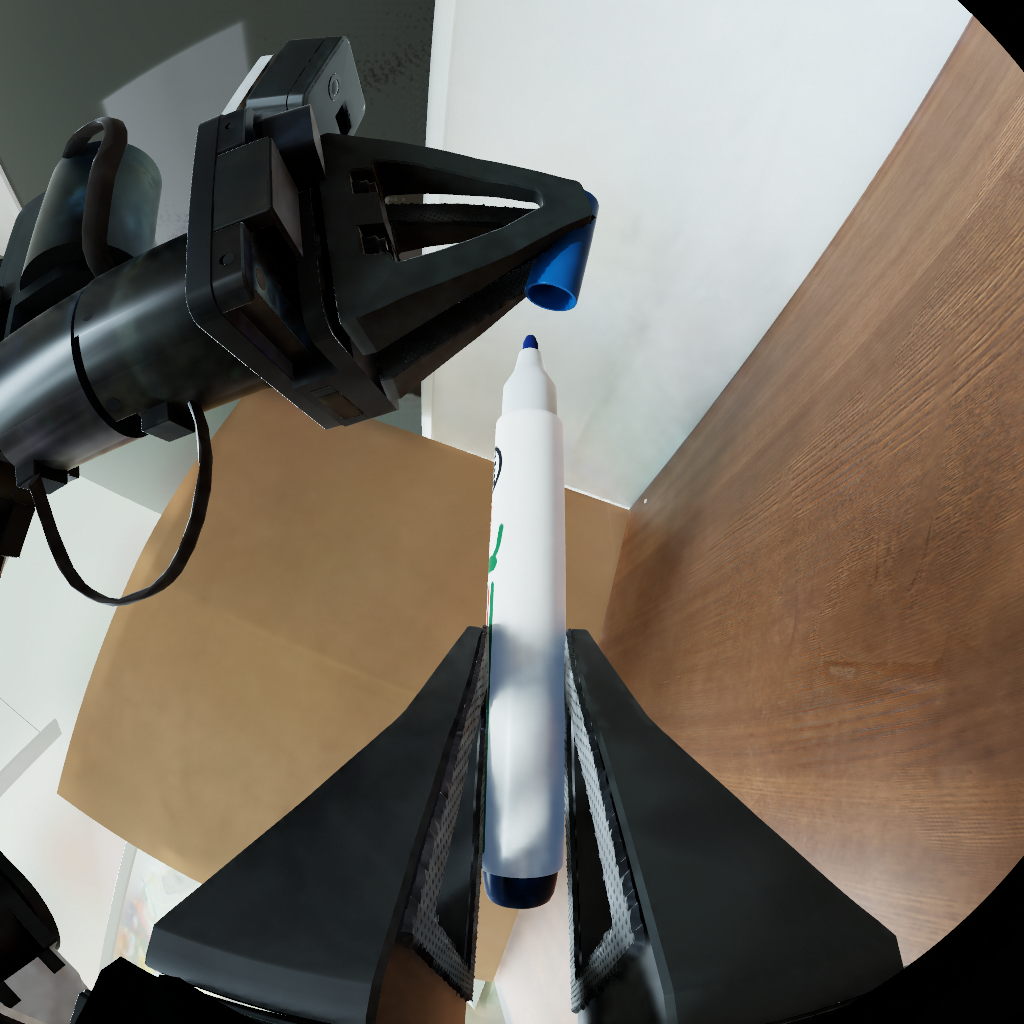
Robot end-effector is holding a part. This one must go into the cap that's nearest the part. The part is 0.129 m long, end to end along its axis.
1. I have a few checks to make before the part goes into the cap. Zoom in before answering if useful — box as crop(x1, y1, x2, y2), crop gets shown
crop(400, 220, 650, 470)
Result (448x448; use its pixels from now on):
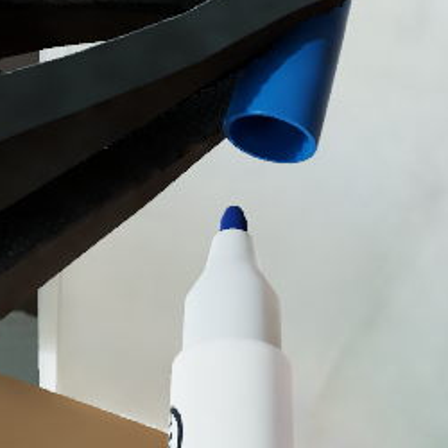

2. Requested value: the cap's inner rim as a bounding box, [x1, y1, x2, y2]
[228, 115, 311, 160]

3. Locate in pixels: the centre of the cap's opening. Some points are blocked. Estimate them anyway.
(270, 138)

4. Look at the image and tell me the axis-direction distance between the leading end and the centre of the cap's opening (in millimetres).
17.6 mm

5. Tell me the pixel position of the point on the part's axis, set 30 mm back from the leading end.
(231, 385)

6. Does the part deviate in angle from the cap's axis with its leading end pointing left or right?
left

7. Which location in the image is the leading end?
(233, 207)

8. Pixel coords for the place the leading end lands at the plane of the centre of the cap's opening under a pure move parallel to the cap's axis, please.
(261, 109)

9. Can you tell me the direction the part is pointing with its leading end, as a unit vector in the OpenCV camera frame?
[0.03, -0.93, 0.37]

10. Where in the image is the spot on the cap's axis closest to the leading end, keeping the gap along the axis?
(243, 233)

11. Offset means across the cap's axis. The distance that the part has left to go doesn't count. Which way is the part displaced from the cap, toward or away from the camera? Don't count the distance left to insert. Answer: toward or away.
toward

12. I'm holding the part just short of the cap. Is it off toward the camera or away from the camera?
It's off toward the camera.

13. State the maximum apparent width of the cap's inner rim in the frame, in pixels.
85 px

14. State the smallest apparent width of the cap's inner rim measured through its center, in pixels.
41 px

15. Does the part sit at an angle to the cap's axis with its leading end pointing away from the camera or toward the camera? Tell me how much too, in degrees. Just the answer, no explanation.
away, 17°

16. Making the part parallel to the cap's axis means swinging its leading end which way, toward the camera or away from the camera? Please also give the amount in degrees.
toward, 17°

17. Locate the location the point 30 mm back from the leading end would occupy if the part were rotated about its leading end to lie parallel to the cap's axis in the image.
(180, 401)
